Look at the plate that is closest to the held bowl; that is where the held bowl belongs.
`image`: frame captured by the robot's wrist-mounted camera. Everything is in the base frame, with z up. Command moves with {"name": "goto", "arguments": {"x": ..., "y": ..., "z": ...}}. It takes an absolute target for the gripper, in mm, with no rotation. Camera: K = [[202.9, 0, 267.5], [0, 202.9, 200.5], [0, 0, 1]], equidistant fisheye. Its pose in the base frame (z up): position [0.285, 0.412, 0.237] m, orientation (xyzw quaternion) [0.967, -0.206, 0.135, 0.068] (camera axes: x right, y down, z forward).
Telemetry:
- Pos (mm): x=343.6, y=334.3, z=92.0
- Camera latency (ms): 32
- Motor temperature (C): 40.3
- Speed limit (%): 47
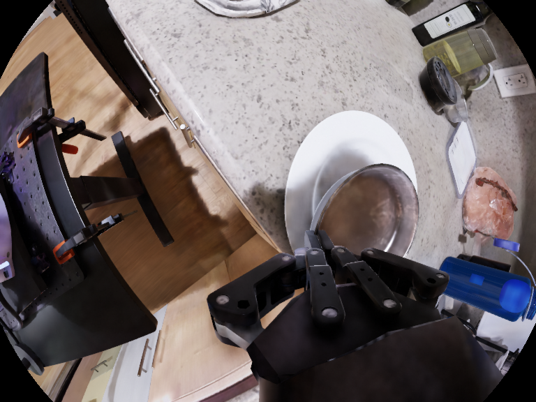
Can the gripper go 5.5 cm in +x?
{"name": "goto", "arguments": {"x": 398.6, "y": 334.3, "z": 92.0}}
